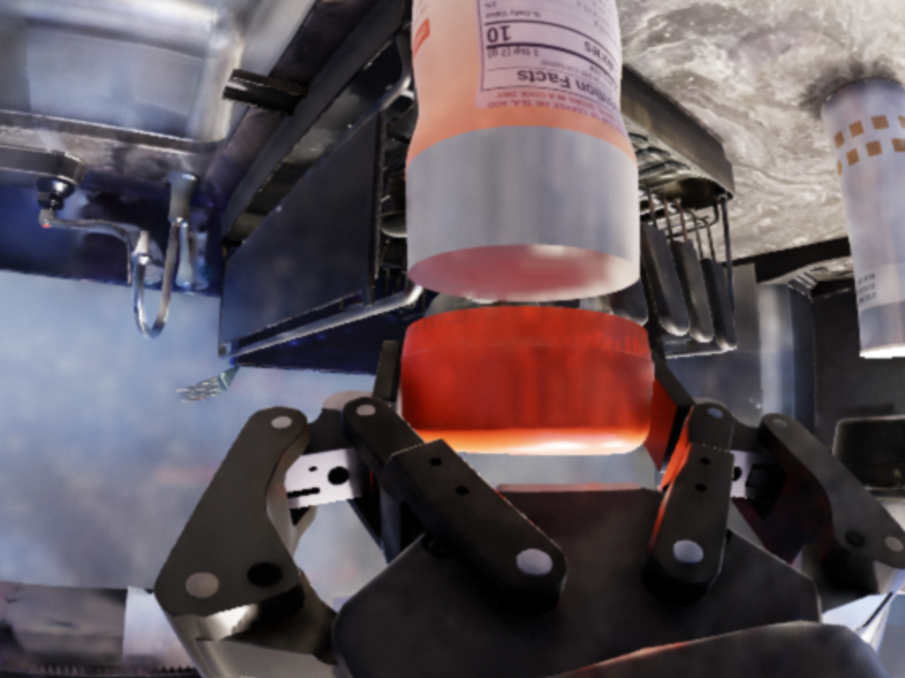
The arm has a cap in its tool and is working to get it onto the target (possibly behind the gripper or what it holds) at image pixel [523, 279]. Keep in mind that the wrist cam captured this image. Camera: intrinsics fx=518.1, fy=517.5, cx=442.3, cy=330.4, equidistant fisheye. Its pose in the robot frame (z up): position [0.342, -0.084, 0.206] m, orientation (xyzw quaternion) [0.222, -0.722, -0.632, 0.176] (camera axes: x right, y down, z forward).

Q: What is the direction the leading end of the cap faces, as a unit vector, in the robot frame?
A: [-0.05, 0.05, -1.00]
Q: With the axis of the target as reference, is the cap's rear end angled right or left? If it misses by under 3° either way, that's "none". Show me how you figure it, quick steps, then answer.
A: Leading end at [526, 336]
30 mm back along its center line: [524, 437]
If it were straight, that would be at [525, 437]
The difference has a component of 0.4 px left
At about 3.4 px/mm, that's 0.4 / 3.4 = 0.1 mm
Its rear end leans asin(0.1 / 30) = 0° that way
=> none
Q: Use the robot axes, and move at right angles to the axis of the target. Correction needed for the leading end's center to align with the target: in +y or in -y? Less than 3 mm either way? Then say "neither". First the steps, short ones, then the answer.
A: Move right ≈ -0.9 mm, along [-0.74, -0.67, 0.00]
Move away from the camera ≈ -9.1 mm, along [-0.67, 0.74, 0.00]
y: -0.9 × -0.67 + -9.1 × 0.74 = -6.1 mm
=> -y
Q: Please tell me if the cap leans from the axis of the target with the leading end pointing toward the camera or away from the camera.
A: away
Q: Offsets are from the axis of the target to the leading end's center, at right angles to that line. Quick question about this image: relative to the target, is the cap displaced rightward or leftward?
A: It's displaced rightward.
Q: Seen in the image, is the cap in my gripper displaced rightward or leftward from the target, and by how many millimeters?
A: Rightward, 0.9 mm
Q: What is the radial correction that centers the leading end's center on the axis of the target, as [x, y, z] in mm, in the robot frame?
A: [6.8, -6.2, 0.0]
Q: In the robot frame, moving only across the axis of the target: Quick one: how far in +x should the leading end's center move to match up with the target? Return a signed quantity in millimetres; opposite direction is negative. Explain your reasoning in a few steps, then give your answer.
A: Move right ≈ -0.9 mm, along [-0.74, -0.67, 0.00]
Move away from the camera ≈ -9.1 mm, along [-0.67, 0.74, 0.00]
x: -0.9 × -0.74 + -9.1 × -0.67 = 6.8 mm
=> +6.8
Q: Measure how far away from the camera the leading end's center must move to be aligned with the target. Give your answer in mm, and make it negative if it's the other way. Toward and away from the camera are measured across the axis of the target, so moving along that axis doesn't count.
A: -9.1
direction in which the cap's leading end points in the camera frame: [0.04, -0.98, 0.21]
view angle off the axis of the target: 76°
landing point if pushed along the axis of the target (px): [526, 286]
